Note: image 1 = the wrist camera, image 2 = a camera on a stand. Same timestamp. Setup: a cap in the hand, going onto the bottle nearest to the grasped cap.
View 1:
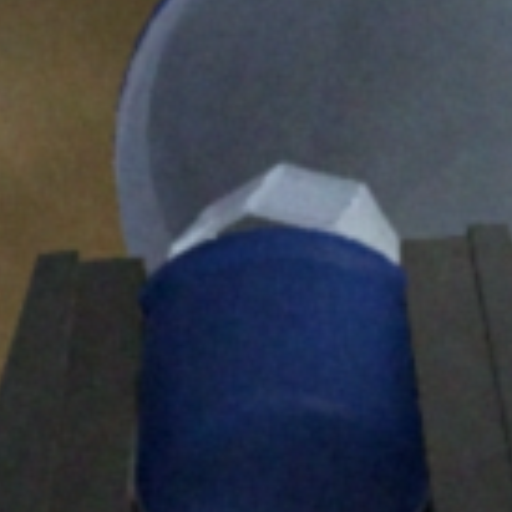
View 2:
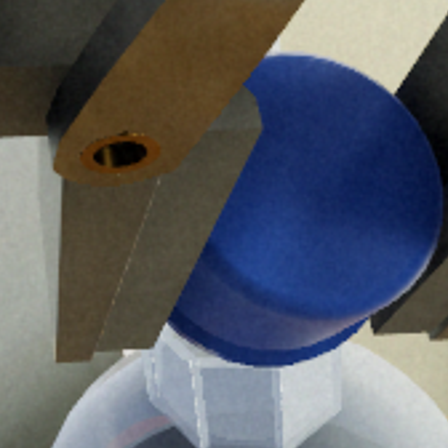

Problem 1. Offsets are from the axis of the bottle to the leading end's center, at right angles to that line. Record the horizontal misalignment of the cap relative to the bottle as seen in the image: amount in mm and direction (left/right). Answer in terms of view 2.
3 mm right
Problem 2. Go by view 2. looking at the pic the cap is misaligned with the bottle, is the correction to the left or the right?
to the left
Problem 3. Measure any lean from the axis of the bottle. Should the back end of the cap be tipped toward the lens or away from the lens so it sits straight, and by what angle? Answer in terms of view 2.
Away from the lens, 27°
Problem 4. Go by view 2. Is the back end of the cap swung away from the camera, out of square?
No
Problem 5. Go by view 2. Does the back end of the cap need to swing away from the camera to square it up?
Yes
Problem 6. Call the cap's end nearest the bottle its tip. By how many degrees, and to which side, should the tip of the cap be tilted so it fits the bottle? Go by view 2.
16° to the right
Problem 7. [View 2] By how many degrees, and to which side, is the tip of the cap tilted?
16° to the left
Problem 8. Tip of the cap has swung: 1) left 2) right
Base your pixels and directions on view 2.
1
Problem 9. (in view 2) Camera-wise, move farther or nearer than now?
Nearer
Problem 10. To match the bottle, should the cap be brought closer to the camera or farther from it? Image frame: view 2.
Closer
